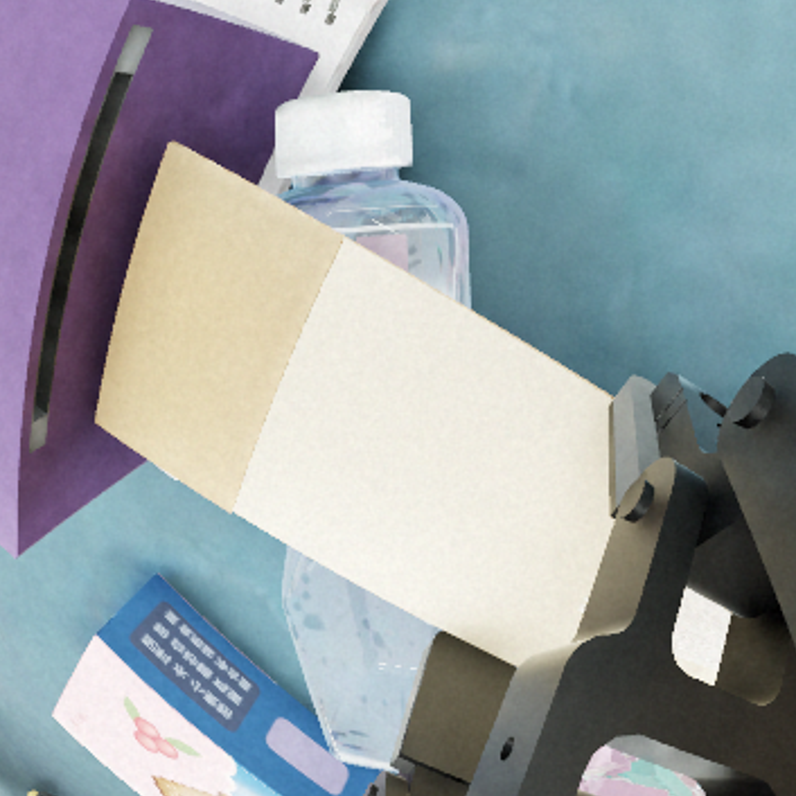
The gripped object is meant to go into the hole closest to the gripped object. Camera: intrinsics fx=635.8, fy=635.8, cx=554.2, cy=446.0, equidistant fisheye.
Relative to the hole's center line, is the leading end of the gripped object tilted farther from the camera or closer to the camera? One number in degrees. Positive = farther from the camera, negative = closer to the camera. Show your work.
Leading end at x=121, y=294
50 mm back along its center line: x=308, y=416
If it were straight, that would be at x=304, y=414
The difference has a component of 4.9 px farther from the camera
At about 1.21 px/mm, that's 4.9 / 1.21 = 4.0 mm
Its tail end leans asin(4.0 / 50) = 5° that way, so its leading end points closer to the camera
Answer: -5
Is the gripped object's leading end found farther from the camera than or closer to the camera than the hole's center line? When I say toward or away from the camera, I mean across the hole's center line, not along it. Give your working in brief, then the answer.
Leading end at x=121, y=294, hole at x=65, y=262
Gap along the axis ≈ 3.2 mm
Pushed straight in, it lands at x=111, y=287
Its miss has a component of 52.1 px farther from the camera
Scale that way ≈ 2.77 px/mm
Offset = 52.1 / 2.77 = 18.8 mm
Answer: farther
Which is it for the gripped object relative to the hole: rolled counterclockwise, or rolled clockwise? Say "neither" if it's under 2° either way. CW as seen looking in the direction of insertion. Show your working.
Across its leading end, its midline runs from x=94, y=418 to x=171, y=141
Matched to the hole, that would run from x=89, y=421 to x=176, y=140
So it's rolled about 3° counterclockwise
Answer: counterclockwise
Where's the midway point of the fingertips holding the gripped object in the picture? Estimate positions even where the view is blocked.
x=557, y=552
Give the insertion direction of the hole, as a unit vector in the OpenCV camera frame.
[-0.85, -0.51, -0.12]
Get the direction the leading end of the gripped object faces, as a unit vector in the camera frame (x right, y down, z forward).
[-0.84, -0.51, -0.20]
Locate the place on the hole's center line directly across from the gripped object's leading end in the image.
x=76, y=269
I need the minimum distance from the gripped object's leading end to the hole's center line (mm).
18.8 mm
